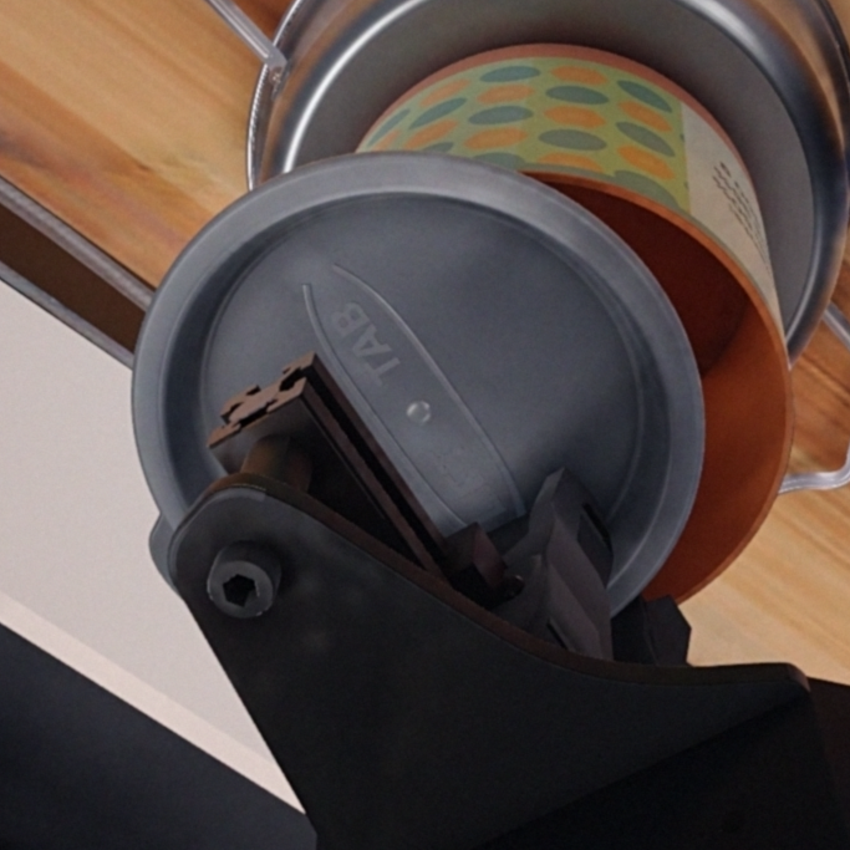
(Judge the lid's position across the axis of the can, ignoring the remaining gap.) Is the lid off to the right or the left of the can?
It's off to the left.
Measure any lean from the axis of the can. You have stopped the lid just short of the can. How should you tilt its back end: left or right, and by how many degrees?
Right, 3°
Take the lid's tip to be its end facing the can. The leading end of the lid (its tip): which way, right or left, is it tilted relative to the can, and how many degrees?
Right, 3°
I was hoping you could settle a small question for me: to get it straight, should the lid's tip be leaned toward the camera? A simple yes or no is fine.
Yes
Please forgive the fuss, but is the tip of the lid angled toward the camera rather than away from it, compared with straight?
No
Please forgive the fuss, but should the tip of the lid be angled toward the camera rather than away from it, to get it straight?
Yes
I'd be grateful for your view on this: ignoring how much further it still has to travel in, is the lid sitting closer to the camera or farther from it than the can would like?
closer
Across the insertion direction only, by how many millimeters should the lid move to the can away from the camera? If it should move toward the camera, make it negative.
+1.4 mm
